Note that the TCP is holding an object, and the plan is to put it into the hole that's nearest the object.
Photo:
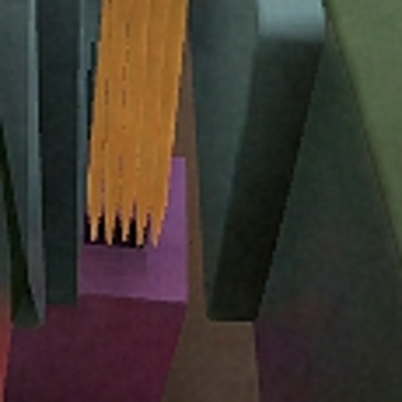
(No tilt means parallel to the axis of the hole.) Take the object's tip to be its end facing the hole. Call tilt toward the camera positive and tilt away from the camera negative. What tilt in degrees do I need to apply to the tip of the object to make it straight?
+2°
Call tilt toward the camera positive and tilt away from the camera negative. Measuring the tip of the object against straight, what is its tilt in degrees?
-2°
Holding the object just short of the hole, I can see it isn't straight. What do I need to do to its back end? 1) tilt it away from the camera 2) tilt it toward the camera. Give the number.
1
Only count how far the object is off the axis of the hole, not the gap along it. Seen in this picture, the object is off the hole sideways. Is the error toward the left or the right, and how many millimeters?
Toward the right, 2 mm
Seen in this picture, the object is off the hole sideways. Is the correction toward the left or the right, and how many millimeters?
Toward the left, 2 mm
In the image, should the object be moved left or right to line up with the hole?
Left
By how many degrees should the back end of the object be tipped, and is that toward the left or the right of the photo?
4°, toward the right.
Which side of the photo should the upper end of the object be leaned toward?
The right.
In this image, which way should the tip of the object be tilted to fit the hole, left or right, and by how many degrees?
Left, 4 degrees
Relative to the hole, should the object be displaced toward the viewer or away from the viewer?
Away from the viewer
